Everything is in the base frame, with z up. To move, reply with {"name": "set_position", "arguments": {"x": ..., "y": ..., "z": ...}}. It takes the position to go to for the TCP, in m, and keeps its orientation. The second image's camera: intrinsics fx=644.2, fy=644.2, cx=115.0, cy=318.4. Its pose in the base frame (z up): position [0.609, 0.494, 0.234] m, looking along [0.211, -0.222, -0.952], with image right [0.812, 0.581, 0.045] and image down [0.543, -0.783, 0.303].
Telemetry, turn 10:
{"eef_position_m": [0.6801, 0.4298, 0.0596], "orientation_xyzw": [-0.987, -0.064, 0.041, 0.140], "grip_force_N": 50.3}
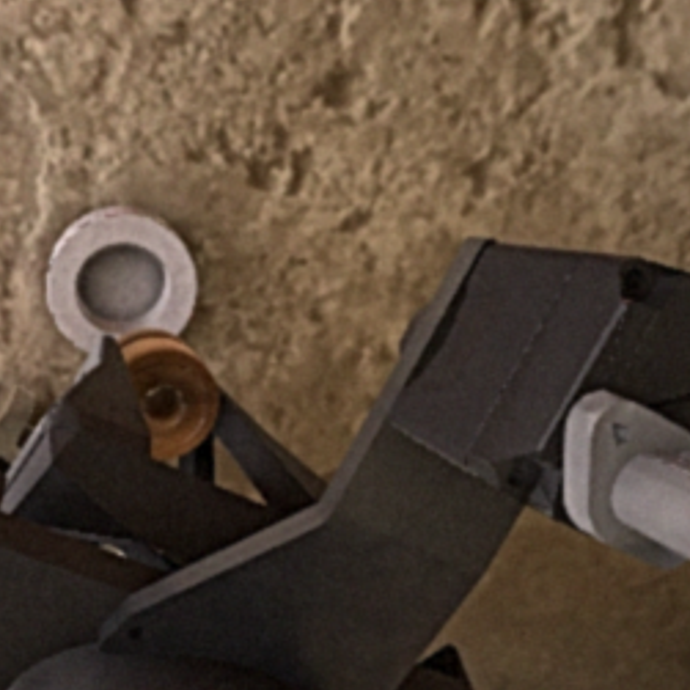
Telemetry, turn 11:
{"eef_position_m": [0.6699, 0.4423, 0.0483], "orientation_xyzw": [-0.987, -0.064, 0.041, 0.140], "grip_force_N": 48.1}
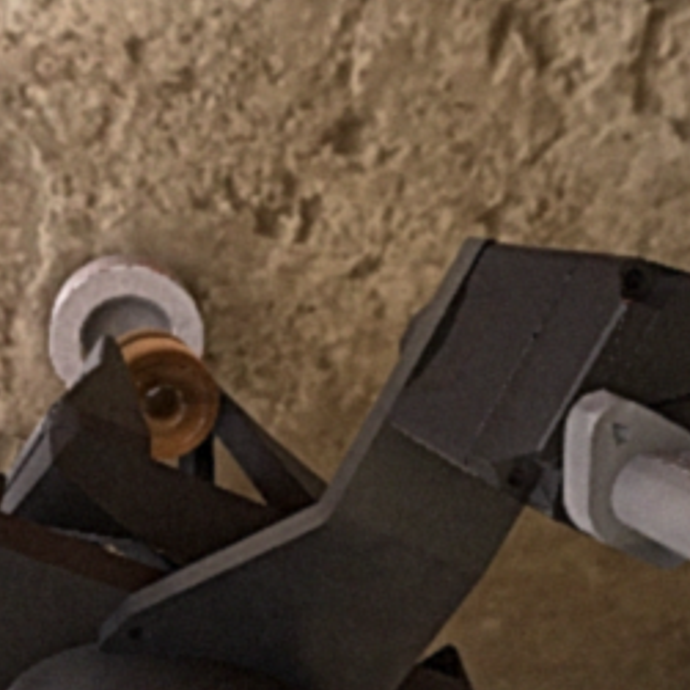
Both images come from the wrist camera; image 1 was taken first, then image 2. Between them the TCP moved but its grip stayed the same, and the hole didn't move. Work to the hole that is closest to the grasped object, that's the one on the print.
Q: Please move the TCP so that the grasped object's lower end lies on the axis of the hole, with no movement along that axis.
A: {"name": "set_position", "arguments": {"x": 0.6646, "y": 0.4424, "z": 0.0483}}

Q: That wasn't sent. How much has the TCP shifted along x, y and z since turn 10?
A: [-0.0102, 0.0125, -0.0113]
